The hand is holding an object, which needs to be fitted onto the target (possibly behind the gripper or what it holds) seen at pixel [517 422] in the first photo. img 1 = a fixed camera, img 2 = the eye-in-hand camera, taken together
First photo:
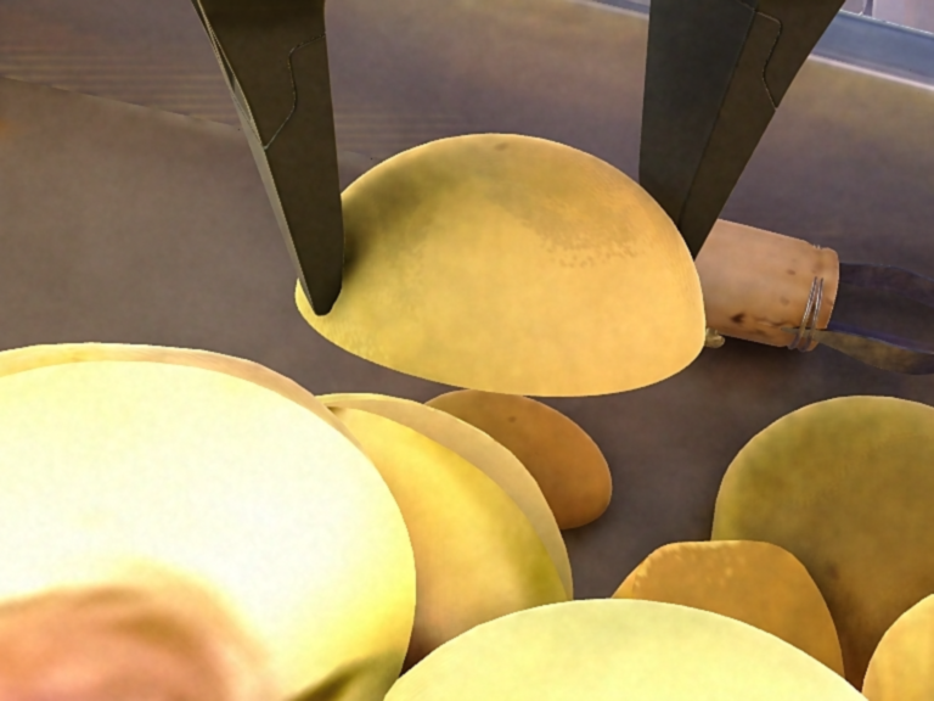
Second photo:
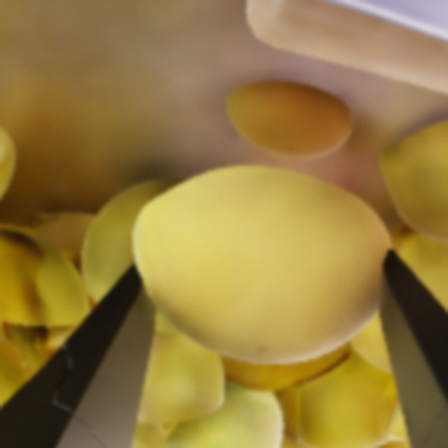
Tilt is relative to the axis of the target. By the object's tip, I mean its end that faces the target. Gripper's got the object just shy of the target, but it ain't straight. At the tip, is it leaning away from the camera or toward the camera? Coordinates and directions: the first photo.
Toward

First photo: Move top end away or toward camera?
toward

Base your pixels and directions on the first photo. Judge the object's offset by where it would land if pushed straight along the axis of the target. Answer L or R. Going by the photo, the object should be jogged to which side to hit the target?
R

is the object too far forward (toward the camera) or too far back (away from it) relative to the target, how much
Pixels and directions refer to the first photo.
too far forward, 5 mm

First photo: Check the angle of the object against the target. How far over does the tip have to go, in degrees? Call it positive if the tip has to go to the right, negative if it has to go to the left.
-8°

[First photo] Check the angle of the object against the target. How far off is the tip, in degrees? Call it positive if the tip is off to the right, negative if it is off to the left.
+8°

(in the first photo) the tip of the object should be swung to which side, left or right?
left
